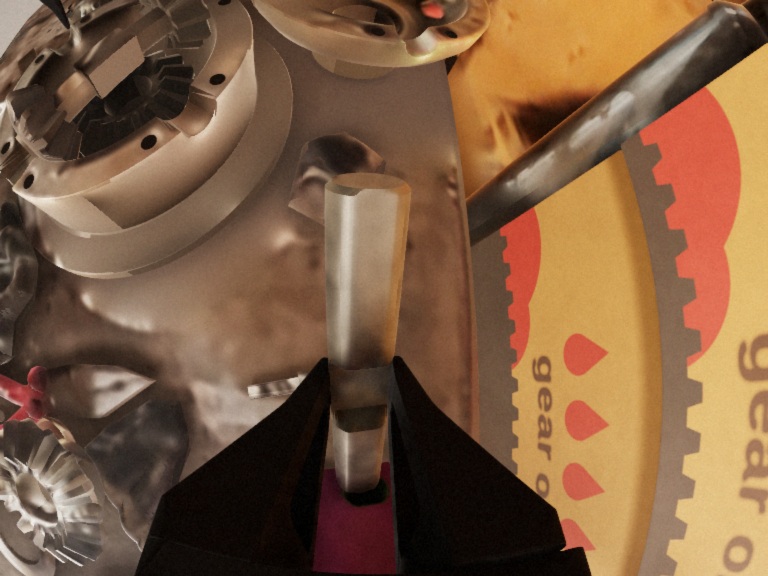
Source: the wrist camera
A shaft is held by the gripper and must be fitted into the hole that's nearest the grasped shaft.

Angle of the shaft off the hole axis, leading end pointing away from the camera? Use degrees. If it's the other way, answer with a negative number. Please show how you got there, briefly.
Leading end at [357, 477]
50 mm back along its center line: [359, 412]
If it were straight, that would be at [360, 393]
The difference has a component of 17.0 px toward the camera
At about 1.63 px/mm, that's 17.0 / 1.63 = 10.4 mm
Its back end leans asin(10.4 / 50) = 12° that way, so its leading end points away from the camera
=> 12

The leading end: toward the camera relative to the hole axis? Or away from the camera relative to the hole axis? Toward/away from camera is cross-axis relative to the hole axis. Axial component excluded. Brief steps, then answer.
Leading end at [357, 477], hole at [365, 489]
Gap along the axis ≈ 3.5 mm
Pushed straight in, it lands at [357, 481]
Its miss has a component of 7.7 px away from the camera
Scale that way ≈ 1.6 px/mm
Offset = 7.7 / 1.6 = 4.8 mm
=> Away

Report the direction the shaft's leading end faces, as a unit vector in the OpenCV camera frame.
[-0.07, 0.86, 0.51]

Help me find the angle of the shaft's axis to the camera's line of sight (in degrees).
28°

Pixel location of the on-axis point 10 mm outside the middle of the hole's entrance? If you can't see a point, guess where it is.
[366, 476]

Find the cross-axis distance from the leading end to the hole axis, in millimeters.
6.0 mm
